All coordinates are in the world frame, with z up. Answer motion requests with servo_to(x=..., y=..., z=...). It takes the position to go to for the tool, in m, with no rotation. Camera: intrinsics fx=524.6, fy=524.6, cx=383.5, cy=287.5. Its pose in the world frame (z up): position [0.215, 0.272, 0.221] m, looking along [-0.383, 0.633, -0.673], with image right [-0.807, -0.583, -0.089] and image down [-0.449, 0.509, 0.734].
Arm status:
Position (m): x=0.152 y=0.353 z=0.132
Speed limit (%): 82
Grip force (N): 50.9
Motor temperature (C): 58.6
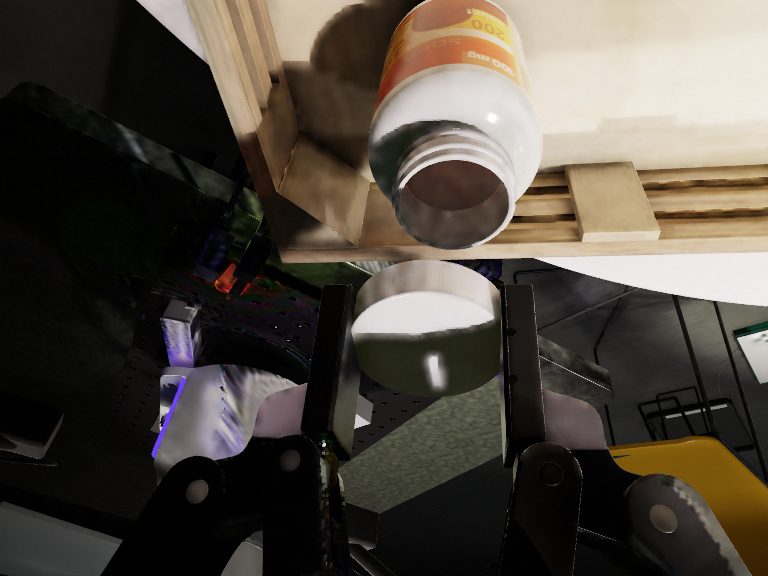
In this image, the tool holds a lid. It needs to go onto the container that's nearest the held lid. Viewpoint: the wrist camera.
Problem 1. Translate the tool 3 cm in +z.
servo_to(x=0.152, y=0.353, z=0.162)

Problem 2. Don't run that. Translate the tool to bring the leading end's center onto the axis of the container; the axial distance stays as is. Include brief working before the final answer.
Now at x=0.152 y=0.353 z=0.132
Move by x=0.001 y=-0.011 z=0.000
x: 0.152 + 0.001 = 0.153
y: 0.353 - 0.011 = 0.342
z: 0.132 + 0.000 = 0.132
=> servo_to(x=0.153, y=0.342, z=0.132)
